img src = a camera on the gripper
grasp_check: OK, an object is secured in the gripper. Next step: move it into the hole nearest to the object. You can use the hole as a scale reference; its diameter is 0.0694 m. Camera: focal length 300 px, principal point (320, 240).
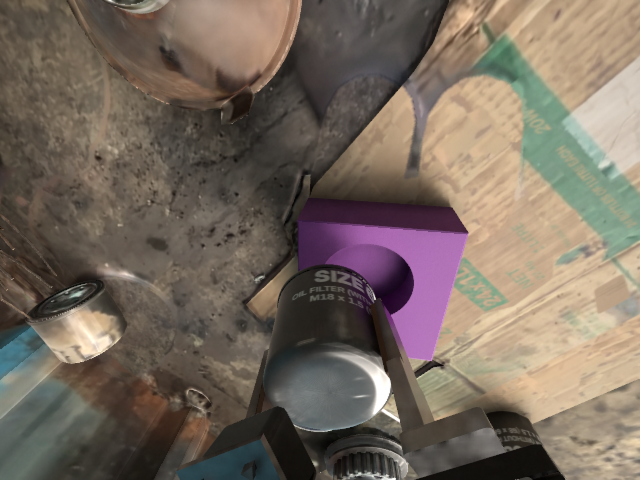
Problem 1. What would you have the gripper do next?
Tilt the object's tail end 8° to the left and 3° away from the viewer, pivoting on its leading end. Move the object 26.4 mm to the right and 3.3 mm toward the viewer. Then guide it straight in.

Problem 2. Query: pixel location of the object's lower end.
(326, 304)

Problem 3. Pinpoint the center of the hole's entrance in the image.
(365, 284)

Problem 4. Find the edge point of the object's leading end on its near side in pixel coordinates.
(329, 262)

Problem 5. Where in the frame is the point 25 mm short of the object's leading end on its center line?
(327, 330)

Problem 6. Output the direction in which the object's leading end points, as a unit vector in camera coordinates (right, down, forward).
[0.01, -0.43, 0.90]

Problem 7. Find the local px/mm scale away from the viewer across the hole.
1.1

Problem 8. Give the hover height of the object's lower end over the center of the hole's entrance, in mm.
24.2 mm

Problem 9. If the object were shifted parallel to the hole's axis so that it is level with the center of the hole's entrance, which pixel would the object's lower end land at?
(330, 284)

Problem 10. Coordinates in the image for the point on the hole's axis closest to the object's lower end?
(365, 305)
